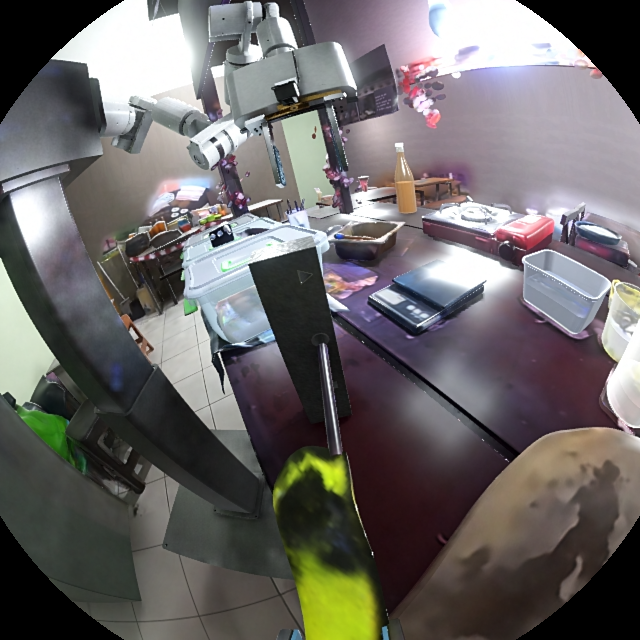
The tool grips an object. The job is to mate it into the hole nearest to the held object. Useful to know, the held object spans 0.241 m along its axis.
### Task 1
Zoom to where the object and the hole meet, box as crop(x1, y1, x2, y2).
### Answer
crop(270, 310, 370, 410)
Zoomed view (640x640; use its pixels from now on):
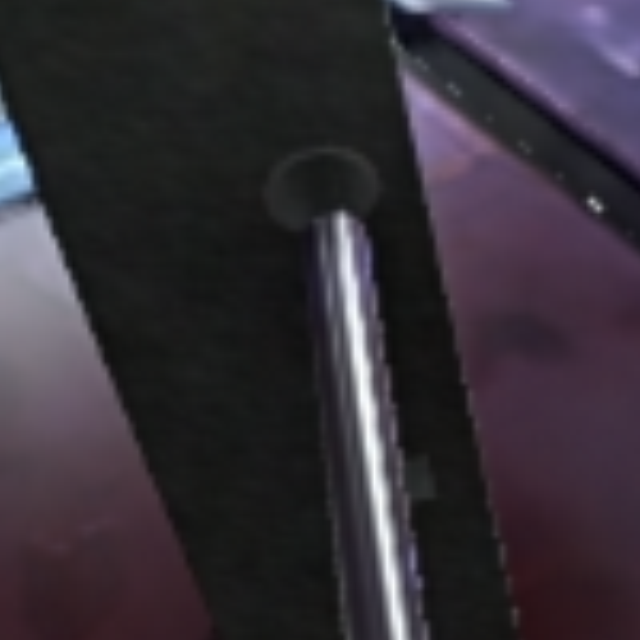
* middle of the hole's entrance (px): (322, 191)
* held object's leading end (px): (333, 236)
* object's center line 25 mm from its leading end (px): (359, 386)
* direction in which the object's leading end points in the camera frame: [-0.11, -0.60, 0.79]
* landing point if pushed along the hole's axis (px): (326, 203)

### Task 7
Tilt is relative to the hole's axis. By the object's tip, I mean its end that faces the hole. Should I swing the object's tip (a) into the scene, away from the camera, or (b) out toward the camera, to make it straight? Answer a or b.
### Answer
a

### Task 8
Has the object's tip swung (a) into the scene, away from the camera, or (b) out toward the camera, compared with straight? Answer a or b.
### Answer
b

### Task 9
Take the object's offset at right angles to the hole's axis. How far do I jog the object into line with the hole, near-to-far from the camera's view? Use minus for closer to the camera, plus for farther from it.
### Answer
-2.0 mm
